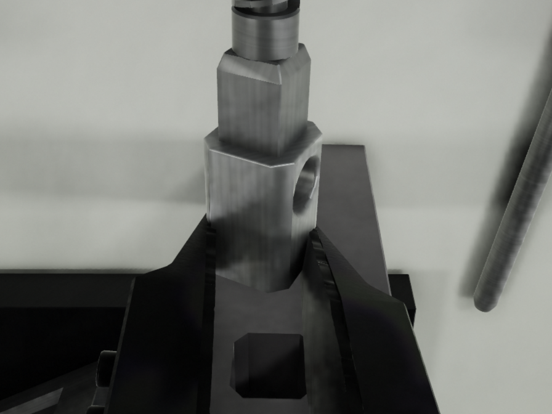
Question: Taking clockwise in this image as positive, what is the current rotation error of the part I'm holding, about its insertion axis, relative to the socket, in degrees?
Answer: +25.1°

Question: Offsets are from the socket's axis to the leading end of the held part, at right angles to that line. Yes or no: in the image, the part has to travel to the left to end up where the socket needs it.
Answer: No

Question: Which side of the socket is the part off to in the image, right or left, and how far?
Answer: Left, 2.5 mm

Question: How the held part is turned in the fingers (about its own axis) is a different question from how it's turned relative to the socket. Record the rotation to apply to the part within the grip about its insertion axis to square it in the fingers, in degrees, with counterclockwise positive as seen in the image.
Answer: +28.9°

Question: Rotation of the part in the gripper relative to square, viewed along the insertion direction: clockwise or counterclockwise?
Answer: Clockwise

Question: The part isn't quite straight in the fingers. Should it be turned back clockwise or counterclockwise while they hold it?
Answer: It should be turned back counterclockwise, 28.9 degrees.
